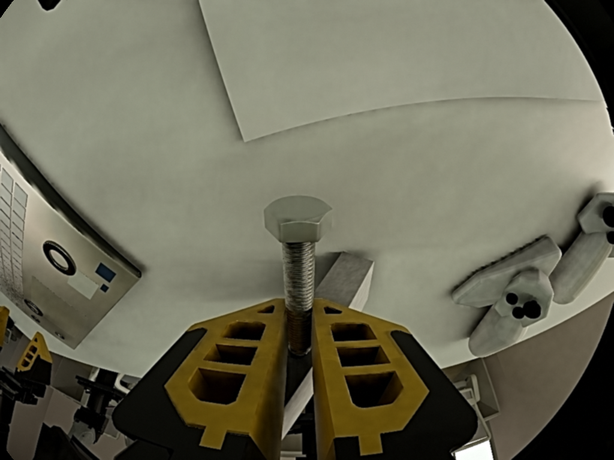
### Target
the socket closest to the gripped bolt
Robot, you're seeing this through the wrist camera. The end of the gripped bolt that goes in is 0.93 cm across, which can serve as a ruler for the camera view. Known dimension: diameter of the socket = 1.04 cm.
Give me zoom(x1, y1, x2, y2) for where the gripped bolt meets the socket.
zoom(220, 270, 330, 380)
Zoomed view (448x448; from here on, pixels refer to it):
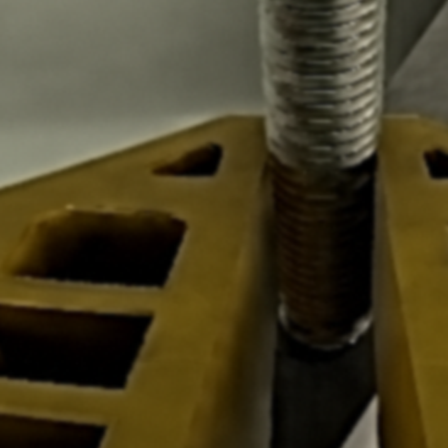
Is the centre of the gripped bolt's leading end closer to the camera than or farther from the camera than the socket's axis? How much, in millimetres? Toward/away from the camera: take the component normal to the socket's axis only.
closer, 2.2 mm
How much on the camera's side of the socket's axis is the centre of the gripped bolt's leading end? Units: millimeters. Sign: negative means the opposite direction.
2.2
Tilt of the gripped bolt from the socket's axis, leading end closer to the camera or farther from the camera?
closer
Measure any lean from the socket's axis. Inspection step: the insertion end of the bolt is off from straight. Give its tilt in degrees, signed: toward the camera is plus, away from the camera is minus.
7.1°
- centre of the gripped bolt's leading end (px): (326, 315)
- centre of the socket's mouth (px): (315, 318)
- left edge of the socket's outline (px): (265, 326)
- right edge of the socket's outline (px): (364, 309)
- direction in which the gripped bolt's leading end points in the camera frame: [-0.01, 0.87, 0.50]
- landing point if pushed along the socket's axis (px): (330, 334)
